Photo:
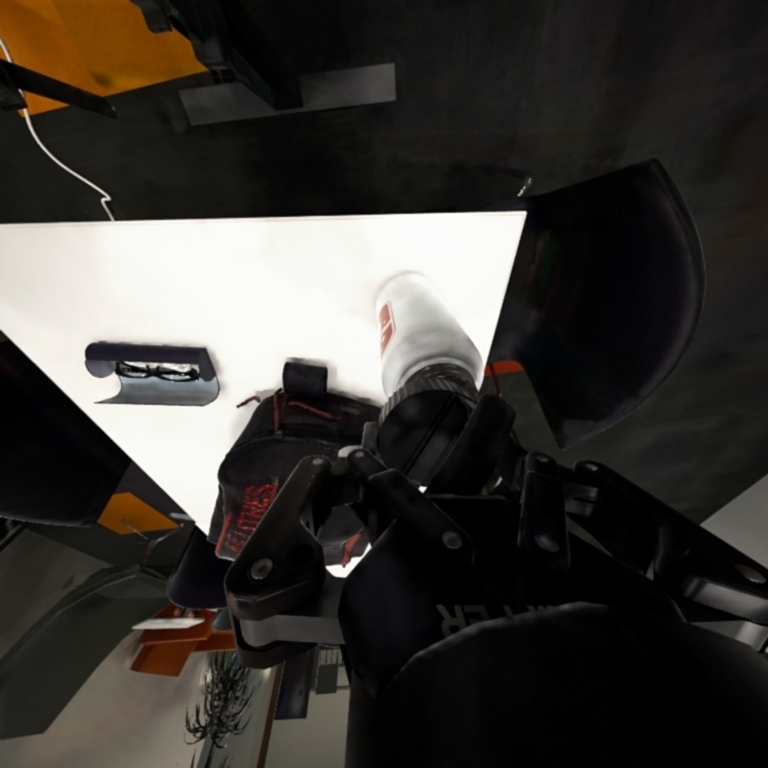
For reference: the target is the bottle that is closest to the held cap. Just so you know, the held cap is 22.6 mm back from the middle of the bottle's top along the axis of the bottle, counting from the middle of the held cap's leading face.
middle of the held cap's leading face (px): (428, 424)
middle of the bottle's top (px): (441, 405)
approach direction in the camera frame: [-0.04, -0.60, 0.80]
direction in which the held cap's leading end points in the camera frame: [0.00, -0.34, 0.94]
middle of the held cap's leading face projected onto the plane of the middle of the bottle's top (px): (422, 402)
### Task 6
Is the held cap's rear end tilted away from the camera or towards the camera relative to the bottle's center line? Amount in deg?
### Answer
towards, 17°
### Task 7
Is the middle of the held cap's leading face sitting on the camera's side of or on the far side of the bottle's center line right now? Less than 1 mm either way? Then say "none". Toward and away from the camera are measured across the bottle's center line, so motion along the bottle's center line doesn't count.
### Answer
camera's side
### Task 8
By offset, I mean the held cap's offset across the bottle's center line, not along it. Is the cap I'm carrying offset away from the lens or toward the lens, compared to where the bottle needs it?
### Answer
It's offset toward the lens.
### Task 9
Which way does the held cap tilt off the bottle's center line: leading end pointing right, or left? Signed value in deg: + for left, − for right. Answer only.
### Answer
3
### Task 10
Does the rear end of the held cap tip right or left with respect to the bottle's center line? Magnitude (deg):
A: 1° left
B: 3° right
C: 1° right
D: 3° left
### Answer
B
